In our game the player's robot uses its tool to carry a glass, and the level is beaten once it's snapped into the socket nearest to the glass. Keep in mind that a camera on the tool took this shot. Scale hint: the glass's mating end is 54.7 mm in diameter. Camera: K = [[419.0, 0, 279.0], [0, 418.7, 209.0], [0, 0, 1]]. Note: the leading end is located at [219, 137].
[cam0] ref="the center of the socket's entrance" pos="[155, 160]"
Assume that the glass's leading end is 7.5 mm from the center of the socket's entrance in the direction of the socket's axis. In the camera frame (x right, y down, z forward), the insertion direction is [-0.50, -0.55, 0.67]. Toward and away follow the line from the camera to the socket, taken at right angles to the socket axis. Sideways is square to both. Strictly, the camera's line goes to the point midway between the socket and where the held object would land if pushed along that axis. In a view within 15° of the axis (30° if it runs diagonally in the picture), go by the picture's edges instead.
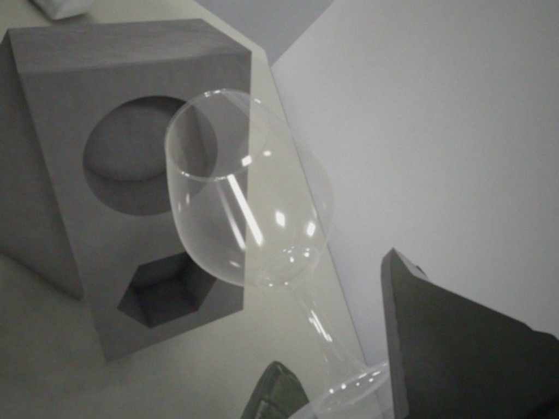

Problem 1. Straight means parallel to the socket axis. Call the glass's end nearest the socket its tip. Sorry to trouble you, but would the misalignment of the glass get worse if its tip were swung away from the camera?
No

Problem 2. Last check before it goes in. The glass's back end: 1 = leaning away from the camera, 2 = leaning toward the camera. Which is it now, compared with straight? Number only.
1

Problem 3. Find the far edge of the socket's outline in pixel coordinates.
[190, 199]

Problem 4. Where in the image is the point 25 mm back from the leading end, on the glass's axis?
[239, 175]

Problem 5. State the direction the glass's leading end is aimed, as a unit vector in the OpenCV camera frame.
[-0.40, -0.68, 0.61]

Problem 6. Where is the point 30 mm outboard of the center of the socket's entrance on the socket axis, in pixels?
[180, 198]

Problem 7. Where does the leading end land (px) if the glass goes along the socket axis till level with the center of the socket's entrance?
[212, 130]
